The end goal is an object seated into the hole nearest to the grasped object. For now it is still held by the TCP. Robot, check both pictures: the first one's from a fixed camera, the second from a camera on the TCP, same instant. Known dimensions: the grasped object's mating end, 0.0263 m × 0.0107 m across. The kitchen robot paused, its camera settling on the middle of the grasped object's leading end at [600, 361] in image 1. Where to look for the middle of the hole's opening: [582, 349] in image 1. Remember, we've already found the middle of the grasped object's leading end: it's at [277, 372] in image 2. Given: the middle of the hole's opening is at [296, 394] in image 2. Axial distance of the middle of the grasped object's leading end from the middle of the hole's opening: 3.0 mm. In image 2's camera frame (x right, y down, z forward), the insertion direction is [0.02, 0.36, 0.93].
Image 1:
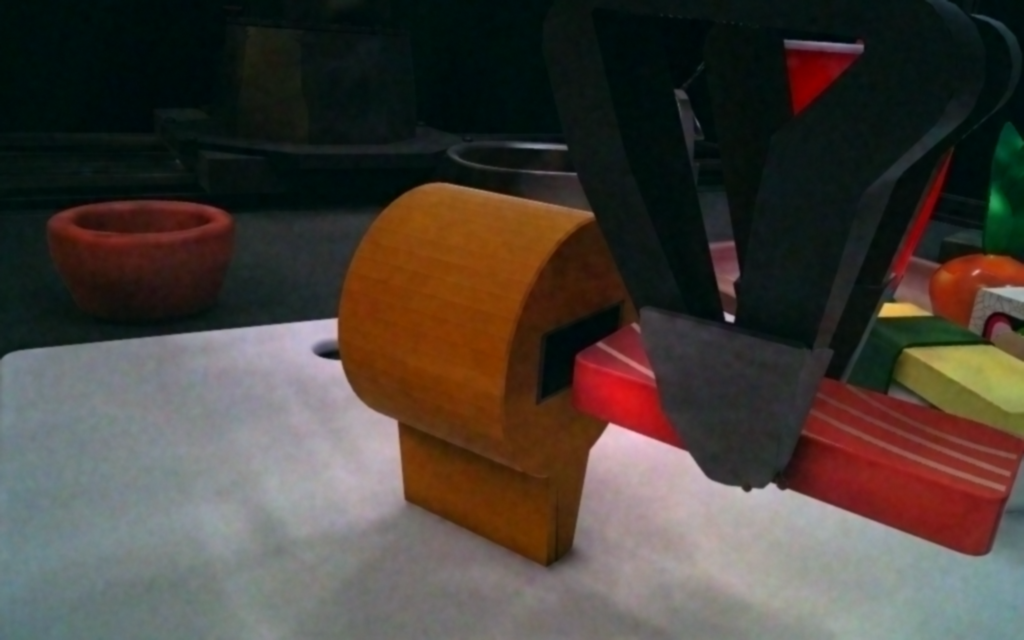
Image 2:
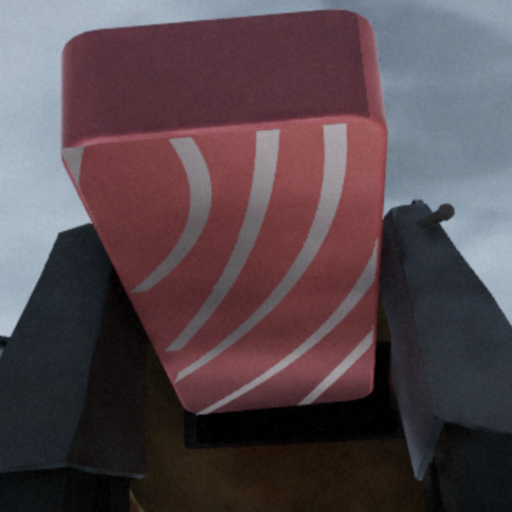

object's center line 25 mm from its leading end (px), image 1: [714, 398]
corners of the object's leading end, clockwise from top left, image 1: [570, 355], [632, 321], [627, 366], [565, 405]
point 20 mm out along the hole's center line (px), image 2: [288, 349]
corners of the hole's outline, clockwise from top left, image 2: [196, 356], [392, 346], [398, 433], [196, 443]
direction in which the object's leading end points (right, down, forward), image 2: [0.02, 0.37, 0.93]
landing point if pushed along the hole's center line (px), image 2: [278, 379]
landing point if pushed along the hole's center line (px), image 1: [587, 357]
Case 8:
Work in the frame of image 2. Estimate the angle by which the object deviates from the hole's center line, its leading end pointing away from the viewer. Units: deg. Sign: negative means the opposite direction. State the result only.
-1
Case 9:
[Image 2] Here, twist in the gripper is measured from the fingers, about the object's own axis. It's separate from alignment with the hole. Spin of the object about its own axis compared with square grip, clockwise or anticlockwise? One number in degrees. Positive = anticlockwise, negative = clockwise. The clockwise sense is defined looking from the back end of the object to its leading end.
2
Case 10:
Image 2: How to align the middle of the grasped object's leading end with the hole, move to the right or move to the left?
right
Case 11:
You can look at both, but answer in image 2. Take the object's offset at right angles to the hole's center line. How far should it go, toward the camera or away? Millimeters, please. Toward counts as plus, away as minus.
+2.8 mm
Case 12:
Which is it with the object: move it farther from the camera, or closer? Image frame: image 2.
Move it closer to the camera, 2.8 mm.
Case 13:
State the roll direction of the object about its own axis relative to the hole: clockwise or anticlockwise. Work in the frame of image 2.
anticlockwise
